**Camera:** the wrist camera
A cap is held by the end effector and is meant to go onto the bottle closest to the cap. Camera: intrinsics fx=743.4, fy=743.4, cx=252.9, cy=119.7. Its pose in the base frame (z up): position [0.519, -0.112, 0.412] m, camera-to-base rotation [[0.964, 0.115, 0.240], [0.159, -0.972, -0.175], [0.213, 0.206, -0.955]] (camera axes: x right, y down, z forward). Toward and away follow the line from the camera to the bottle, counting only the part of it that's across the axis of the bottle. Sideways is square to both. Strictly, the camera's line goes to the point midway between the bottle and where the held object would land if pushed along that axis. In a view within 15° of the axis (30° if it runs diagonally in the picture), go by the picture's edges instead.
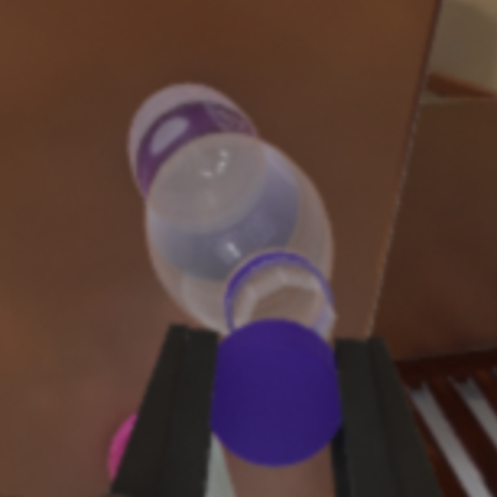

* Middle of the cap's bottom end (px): (273, 380)
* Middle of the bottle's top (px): (288, 325)
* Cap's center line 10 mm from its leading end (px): (274, 403)
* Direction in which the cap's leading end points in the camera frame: [0.02, -0.21, 0.98]
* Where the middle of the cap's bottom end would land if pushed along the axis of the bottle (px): (255, 337)
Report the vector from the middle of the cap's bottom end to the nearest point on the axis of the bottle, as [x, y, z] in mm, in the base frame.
[8.9, 3.9, 0.0]
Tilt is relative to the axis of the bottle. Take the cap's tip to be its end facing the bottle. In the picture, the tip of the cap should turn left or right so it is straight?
left
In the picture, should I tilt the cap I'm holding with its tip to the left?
Yes
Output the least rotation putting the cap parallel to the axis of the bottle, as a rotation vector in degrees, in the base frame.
[-2, 13, 0]
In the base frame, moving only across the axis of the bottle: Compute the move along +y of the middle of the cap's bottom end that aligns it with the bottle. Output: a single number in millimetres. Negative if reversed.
3.9
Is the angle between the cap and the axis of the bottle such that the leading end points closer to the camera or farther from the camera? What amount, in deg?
Farther, 6°
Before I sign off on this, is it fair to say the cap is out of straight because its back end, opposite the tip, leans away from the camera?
No
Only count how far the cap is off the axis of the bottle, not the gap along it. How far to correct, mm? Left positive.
-9.6 mm
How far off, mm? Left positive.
9.6 mm
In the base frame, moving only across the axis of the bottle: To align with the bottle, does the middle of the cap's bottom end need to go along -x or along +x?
+x
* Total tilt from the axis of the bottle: 13°
